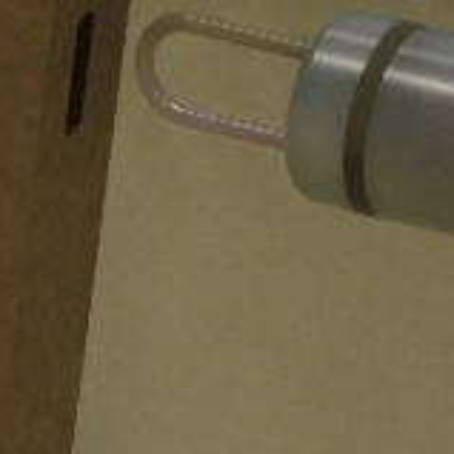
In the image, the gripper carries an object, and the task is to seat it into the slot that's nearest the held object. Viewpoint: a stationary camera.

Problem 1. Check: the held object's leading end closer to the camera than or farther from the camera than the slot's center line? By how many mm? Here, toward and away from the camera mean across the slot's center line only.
Closer, 3 mm
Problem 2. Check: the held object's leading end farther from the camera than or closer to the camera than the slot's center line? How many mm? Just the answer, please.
Closer, 3 mm
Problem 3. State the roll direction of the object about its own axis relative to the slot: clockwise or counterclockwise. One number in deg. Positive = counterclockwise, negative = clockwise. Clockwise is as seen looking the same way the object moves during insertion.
-1
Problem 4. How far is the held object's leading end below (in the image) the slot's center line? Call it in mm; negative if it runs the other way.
-3
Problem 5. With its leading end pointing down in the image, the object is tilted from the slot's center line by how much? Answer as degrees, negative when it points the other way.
4
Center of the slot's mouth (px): (79, 73)
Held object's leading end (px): (134, 56)
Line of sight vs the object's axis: 65°
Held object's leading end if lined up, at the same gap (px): (135, 91)
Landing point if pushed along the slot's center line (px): (78, 39)
